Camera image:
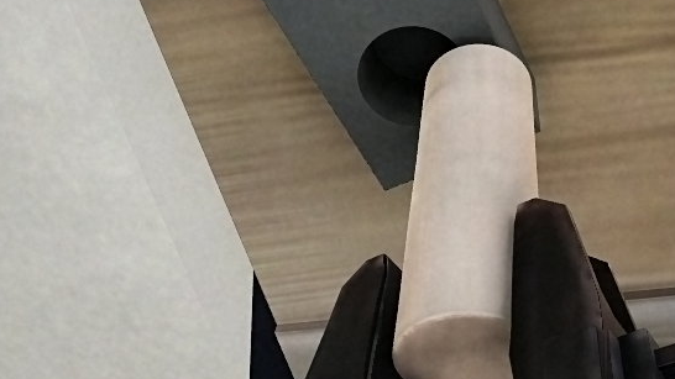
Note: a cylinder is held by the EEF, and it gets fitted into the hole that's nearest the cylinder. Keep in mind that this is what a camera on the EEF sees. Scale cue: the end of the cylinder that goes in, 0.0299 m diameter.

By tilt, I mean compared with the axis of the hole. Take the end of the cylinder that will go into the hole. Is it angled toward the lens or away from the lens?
Toward the lens

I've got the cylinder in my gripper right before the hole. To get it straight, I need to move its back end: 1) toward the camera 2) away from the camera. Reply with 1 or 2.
1

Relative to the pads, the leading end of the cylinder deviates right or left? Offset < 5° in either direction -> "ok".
ok
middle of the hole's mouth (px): (413, 78)
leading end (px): (478, 86)
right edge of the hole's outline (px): (470, 84)
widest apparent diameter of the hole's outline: 113 px
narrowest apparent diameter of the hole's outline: 99 px
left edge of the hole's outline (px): (357, 71)
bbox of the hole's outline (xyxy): [357, 26, 469, 126]
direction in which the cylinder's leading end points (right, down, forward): [0.02, -0.64, 0.77]
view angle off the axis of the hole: 27.2°
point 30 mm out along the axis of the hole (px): (403, 132)
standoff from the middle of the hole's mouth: 3.3 mm
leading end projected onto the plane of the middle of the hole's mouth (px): (478, 81)
